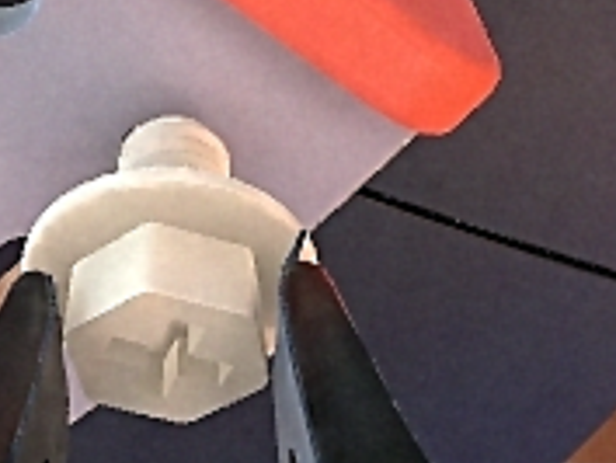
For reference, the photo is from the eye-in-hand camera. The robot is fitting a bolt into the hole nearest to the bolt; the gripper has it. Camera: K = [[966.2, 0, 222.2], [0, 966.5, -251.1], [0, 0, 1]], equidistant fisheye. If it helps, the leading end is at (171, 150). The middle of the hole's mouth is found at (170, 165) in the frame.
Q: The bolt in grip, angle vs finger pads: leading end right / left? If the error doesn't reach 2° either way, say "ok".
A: ok
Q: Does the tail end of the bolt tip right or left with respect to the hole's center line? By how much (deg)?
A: Right, 1.0°
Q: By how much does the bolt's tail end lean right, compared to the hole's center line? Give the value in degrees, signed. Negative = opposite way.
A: +1.0
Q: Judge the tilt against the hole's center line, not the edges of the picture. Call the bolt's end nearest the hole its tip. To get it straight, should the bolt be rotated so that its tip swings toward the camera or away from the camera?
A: Away from the camera
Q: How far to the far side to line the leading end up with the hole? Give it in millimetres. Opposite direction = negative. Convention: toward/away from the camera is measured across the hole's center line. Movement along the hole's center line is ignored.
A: +4
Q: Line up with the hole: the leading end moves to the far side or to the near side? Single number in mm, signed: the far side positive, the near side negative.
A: +4
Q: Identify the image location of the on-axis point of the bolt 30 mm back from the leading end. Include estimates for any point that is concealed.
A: (165, 309)
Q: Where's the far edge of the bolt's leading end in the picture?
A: (168, 187)
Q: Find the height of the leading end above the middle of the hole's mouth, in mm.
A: 2 mm
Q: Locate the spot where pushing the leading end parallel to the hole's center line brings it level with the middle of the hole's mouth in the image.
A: (172, 143)
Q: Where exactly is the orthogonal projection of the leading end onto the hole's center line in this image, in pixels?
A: (170, 173)
